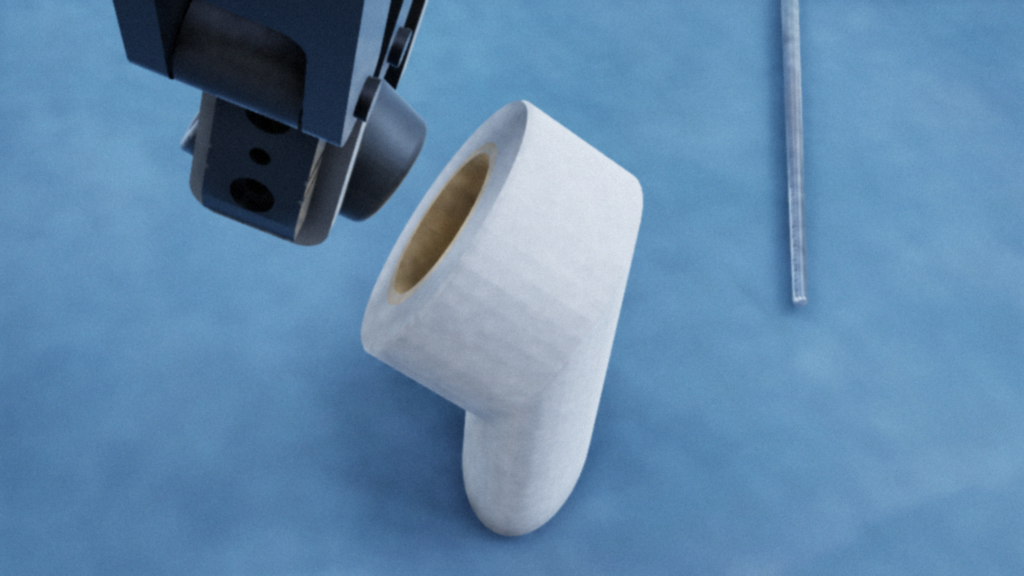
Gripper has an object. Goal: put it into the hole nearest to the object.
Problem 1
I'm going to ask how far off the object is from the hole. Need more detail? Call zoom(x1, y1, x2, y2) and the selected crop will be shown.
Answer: zoom(310, 50, 620, 360)
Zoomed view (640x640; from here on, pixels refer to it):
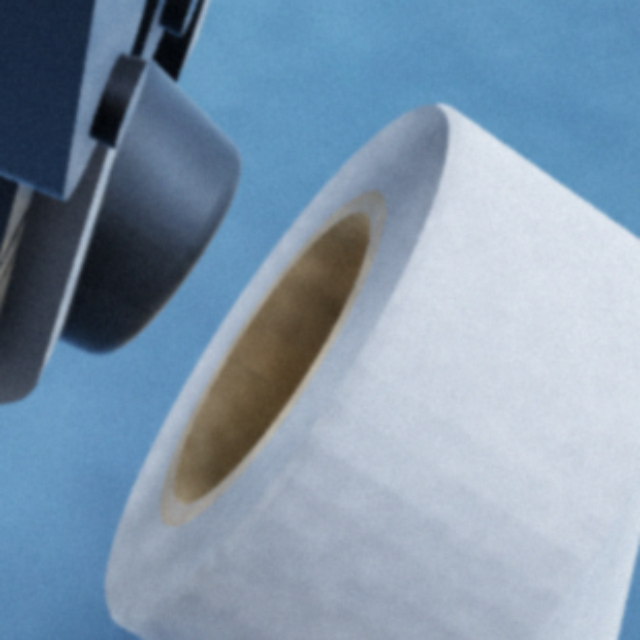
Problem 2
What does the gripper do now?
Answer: Swing the object's tail end 2° further from the camera, pivoting on its leading end. Move the object 2.5 mm toward the bottom of the picture and 2.6 mm nearer to the camera. Then slide it straight in.
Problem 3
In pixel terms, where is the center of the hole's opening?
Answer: (269, 356)
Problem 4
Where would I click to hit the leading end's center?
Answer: (173, 257)
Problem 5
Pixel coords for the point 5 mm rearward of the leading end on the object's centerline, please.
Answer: (123, 222)
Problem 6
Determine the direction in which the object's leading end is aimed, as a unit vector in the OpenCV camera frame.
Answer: [0.78, 0.53, 0.33]
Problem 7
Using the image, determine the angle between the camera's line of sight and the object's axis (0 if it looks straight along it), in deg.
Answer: 79
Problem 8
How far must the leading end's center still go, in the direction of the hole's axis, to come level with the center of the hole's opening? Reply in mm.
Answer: 10.6 mm
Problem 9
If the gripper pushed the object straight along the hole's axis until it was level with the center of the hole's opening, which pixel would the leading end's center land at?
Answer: (280, 327)
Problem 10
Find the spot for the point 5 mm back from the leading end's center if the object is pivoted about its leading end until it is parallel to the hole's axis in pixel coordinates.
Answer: (121, 223)
